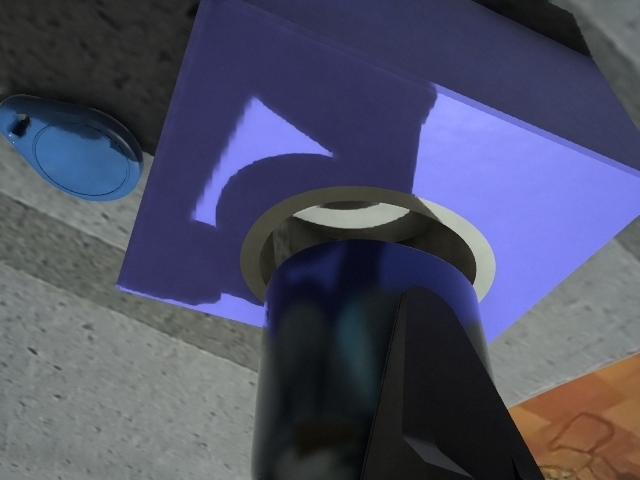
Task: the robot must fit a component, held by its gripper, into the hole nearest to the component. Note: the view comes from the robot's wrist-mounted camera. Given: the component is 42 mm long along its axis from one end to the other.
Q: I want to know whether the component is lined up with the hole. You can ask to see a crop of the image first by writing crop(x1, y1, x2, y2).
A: crop(210, 60, 570, 420)
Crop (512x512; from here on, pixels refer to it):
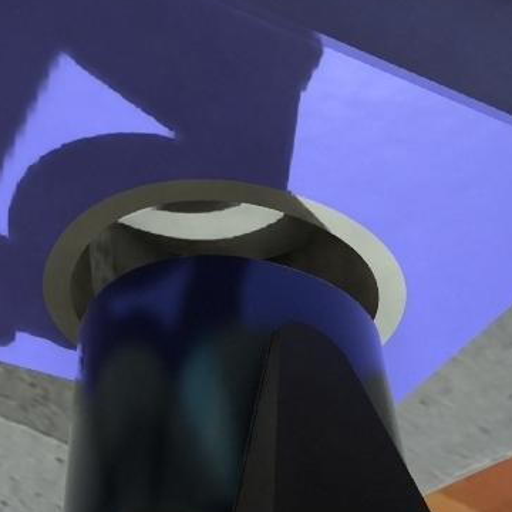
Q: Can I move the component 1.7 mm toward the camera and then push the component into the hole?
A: Not yet. That move goes the wrong way. Move the component 1.7 mm away from the camera. Then guide it straight in.
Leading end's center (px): x=229, y=348
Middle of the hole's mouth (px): x=224, y=303
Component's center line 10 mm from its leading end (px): x=234, y=418
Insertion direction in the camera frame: [0.01, -0.72, 0.70]
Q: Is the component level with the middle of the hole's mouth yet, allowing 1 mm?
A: No
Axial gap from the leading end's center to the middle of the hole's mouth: 8.8 mm
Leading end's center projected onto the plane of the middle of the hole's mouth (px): x=226, y=294
